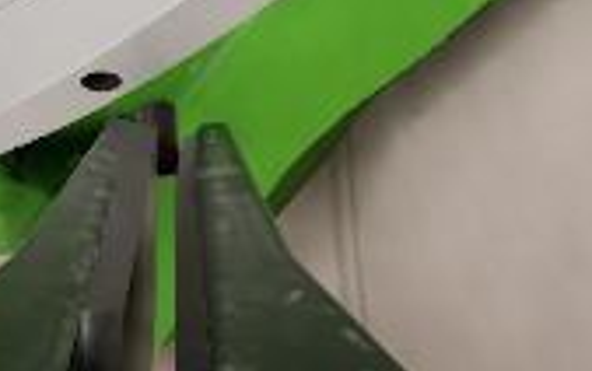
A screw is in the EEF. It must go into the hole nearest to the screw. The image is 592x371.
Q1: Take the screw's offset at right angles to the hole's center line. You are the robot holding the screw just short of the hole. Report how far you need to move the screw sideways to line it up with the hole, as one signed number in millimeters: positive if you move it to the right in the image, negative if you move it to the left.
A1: -6.0 mm
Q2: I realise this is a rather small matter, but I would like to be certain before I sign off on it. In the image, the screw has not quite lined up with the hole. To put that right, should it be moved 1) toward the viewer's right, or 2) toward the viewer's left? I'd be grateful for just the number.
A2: 2
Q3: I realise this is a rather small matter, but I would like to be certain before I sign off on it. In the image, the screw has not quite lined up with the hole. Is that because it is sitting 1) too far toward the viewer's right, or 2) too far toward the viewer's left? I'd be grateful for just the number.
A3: 1
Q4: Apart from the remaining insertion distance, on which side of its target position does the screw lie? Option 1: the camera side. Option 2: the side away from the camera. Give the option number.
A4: 2
